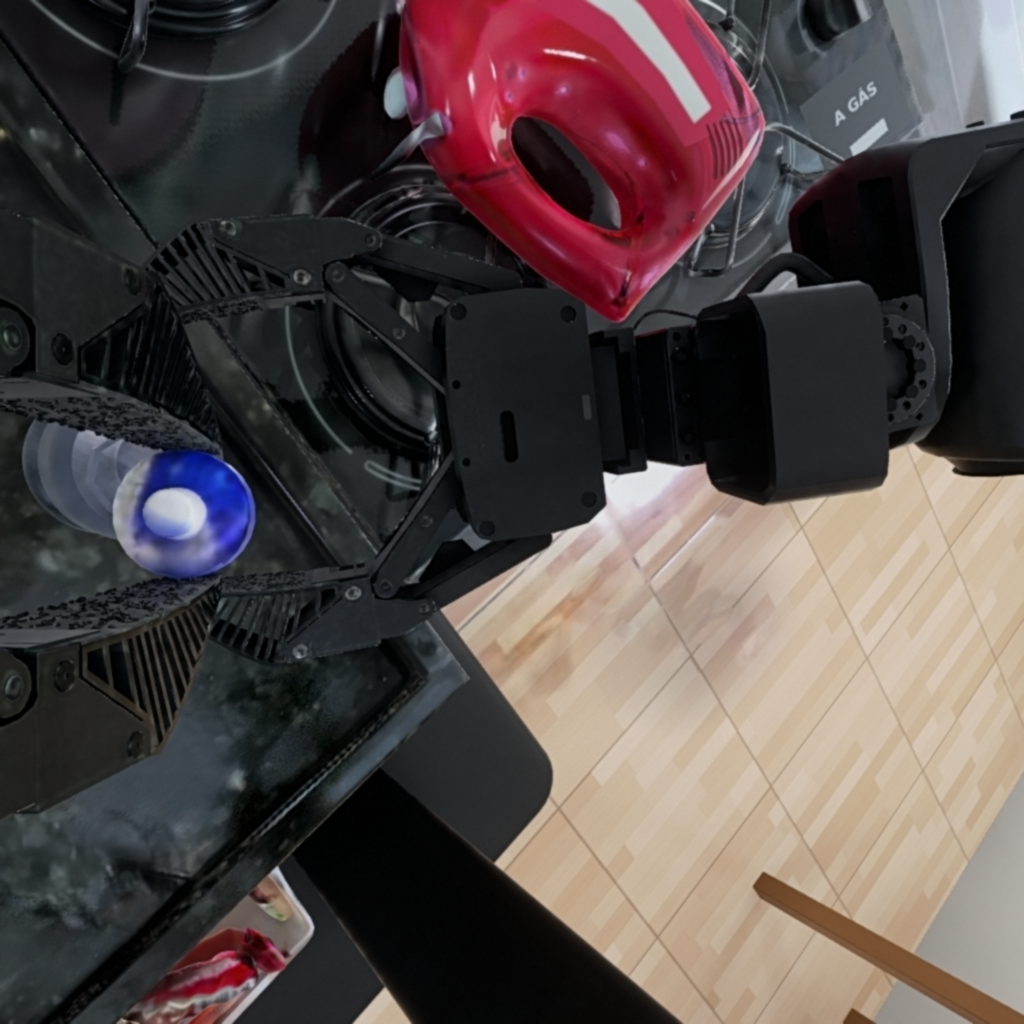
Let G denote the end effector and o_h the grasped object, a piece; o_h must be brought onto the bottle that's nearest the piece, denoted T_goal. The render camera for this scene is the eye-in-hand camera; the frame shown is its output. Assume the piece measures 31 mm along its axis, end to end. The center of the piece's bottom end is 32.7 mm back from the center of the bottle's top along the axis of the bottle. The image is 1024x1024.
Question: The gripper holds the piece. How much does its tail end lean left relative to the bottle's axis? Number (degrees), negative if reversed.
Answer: 19
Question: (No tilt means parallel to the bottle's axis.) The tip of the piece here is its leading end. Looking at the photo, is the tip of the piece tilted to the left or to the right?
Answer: To the right.
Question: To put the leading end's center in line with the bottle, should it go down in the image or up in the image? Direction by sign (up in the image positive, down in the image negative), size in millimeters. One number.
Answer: 9.3
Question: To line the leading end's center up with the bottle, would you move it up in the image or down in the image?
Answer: up
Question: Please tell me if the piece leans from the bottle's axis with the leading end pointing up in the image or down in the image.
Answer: down
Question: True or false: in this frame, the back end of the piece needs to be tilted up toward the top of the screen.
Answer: False
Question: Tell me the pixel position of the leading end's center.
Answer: (192, 514)
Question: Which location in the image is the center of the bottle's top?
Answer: (138, 474)
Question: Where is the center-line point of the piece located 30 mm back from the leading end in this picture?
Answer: (168, 513)
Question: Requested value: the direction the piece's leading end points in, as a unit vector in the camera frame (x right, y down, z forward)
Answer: [-0.21, 0.01, 0.98]
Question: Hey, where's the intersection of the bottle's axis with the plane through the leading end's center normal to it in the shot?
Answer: (156, 476)
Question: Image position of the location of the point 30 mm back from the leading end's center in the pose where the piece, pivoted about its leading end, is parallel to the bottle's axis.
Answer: (219, 522)
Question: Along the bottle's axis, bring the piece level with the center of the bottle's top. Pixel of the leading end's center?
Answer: (169, 506)
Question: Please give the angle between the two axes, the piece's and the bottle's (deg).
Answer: 20°
